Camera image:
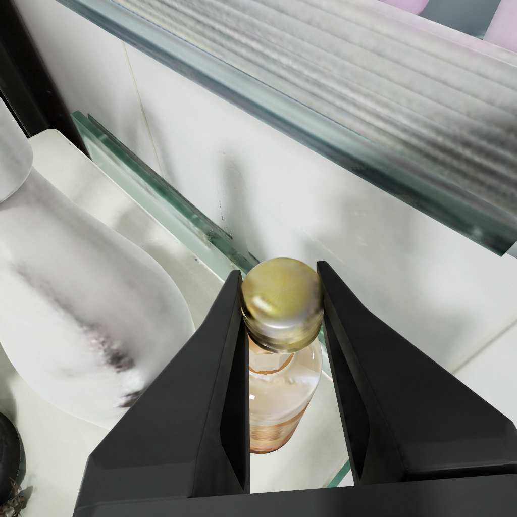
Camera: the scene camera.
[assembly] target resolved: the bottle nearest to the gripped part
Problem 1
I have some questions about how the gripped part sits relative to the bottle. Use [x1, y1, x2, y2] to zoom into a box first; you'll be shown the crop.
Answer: [200, 220, 370, 390]
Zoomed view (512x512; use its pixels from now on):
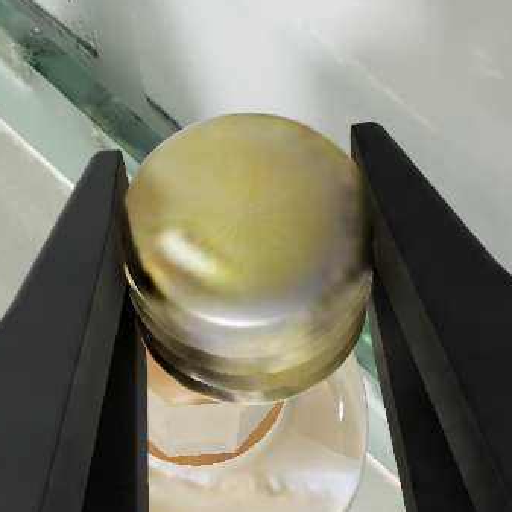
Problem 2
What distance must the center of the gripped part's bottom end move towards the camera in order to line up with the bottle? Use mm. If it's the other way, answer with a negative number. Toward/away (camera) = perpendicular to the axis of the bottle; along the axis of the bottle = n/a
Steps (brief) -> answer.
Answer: Bottom at (249, 291), bottle at (195, 332)
Gap along the axis ≈ 5.5 mm
Pushed straight on, it lands at (246, 311)
Its miss has a component of 25.4 px farther from the camera
Scale that way ≈ 8.19 px/mm
Offset = 25.4 / 8.19 = 3.1 mm
Answer: 3.1
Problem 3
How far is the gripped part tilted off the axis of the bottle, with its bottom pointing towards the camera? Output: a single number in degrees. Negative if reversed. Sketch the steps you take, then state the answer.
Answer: If it were straight, the gripped part would be seen about 24° from end-on
It's seen about 25° from end-on
Its back end leans 25 - 24 = 1° farther from the camera, so its bottom points closer to the camera
Answer: 1
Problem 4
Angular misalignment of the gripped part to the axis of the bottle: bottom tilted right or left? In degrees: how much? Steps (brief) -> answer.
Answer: Bottom at (249, 291)
10 mm back along its center line: (245, 250)
If it were straight, that would be at (253, 251)
The difference has a component of 7.6 px left
At about 9.61 px/mm, that's 7.6 / 9.61 = 0.8 mm
Its back end leans asin(0.8 / 10) = 5° that way, so its bottom points right
Answer: 5 deg right
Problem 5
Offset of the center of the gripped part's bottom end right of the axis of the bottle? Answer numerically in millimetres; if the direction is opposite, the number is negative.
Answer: 5.7
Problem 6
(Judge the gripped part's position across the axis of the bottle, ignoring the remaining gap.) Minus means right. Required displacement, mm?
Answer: 5.7 mm
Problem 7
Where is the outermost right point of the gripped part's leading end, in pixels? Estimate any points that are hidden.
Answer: (368, 296)
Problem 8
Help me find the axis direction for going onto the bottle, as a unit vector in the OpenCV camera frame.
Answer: [0.01, 0.53, 0.85]
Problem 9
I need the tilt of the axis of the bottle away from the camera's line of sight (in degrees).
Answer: 22
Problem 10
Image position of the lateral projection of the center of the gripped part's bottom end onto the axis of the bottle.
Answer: (196, 313)
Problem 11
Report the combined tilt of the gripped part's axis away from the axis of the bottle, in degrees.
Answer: 5
